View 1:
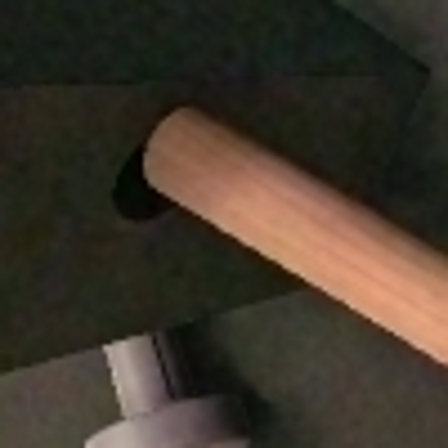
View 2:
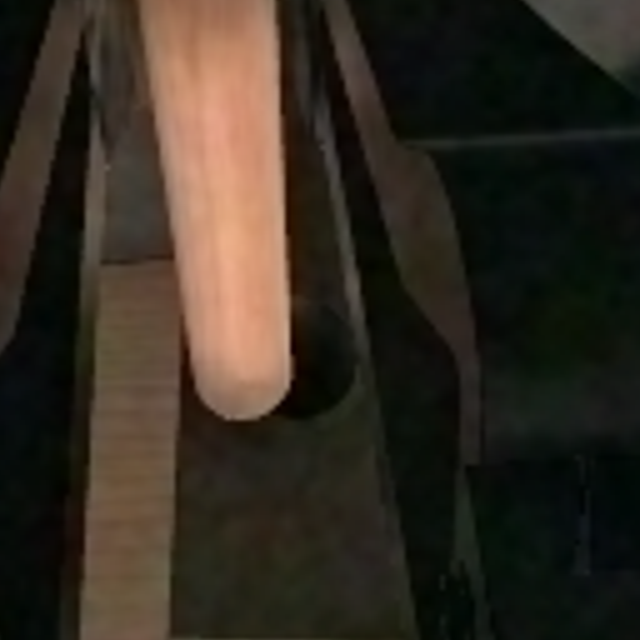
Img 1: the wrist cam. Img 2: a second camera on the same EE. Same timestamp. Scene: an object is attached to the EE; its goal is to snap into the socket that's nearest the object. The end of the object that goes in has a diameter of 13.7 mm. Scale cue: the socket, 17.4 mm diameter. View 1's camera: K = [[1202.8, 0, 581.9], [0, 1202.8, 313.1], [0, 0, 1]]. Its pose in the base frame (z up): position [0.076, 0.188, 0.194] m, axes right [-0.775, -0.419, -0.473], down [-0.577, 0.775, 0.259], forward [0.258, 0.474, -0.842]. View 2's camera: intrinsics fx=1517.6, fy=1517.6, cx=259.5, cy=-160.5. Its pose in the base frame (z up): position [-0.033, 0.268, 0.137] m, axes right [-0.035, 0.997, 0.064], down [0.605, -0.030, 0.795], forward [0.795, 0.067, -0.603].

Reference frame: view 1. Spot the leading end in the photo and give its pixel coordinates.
(171, 143)

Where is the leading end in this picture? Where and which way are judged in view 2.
(242, 376)

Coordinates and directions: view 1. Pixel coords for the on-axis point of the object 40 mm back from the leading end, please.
(396, 276)

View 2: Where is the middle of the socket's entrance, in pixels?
(296, 356)

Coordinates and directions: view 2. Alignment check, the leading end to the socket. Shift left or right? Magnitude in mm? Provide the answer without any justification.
right, 7 mm

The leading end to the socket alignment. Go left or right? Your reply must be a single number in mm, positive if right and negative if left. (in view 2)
7

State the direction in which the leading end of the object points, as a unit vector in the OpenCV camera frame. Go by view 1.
[-0.85, -0.49, 0.18]

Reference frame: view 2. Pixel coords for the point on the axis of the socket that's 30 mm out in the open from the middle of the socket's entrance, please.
(309, 277)

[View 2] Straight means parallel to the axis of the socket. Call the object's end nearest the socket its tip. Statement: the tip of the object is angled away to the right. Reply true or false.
true

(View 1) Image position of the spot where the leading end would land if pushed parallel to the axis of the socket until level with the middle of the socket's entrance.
(157, 132)

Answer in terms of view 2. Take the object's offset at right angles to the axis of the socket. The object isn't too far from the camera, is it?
No, it isn't.

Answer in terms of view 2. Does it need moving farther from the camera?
Yes.

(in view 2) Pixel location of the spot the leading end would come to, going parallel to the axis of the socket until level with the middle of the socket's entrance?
(242, 383)

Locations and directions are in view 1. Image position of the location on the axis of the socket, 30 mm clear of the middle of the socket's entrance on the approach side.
(301, 286)

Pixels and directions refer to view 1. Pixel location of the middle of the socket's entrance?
(161, 174)

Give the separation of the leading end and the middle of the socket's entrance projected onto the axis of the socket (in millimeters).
3 mm

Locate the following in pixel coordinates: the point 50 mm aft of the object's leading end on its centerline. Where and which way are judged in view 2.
(224, 188)

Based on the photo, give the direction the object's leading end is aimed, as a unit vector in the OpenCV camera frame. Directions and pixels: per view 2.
[0.03, 0.69, 0.72]

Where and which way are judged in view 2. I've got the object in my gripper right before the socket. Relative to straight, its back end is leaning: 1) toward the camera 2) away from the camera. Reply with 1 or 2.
2
